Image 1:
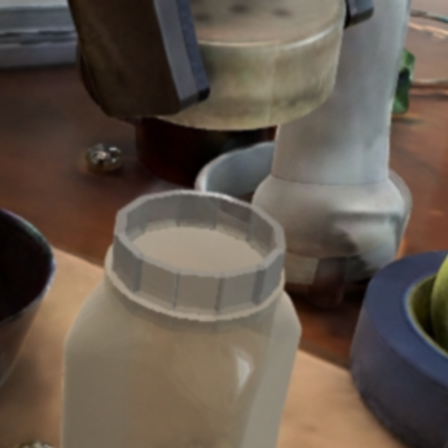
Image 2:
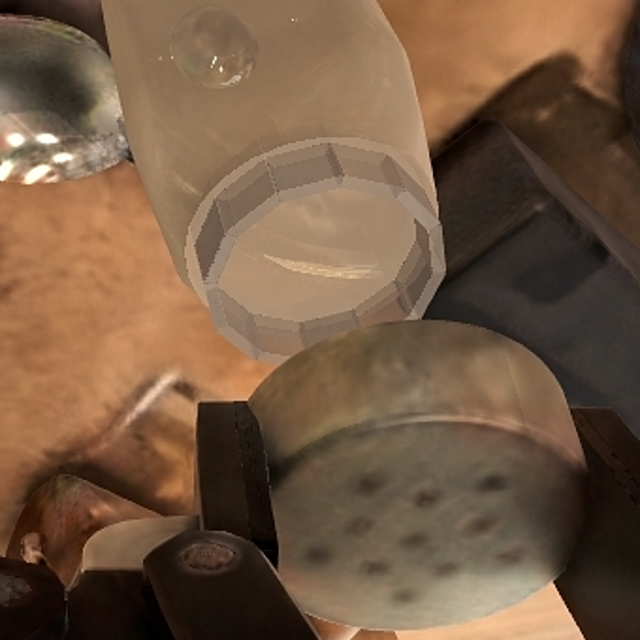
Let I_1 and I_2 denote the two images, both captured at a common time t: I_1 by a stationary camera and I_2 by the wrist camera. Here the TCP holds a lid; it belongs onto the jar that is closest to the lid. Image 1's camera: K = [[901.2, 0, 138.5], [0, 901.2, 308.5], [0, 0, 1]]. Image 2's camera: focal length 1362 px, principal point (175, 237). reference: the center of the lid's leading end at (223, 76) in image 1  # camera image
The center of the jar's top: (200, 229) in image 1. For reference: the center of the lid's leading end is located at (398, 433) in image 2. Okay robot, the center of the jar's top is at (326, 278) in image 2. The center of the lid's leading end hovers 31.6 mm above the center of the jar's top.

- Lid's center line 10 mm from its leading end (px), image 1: (226, 24)
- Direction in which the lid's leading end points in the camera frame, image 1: [0.00, 0.75, 0.66]
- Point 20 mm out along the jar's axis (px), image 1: (211, 138)
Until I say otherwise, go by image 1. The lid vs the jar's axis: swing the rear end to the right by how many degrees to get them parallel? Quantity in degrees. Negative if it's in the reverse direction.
+3
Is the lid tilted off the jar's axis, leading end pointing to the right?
Yes
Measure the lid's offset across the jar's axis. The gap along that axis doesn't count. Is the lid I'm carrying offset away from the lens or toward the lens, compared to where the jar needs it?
It's offset away from the lens.
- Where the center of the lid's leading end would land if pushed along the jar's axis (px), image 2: (338, 274)
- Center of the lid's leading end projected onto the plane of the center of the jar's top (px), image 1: (203, 226)
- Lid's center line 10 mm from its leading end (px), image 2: (409, 496)
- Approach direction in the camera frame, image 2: [-0.14, -0.61, 0.78]
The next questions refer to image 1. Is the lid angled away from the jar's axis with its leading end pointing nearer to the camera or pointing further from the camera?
Further
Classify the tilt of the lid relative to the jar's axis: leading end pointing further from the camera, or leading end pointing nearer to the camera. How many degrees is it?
7° further
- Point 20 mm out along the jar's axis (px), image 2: (361, 374)
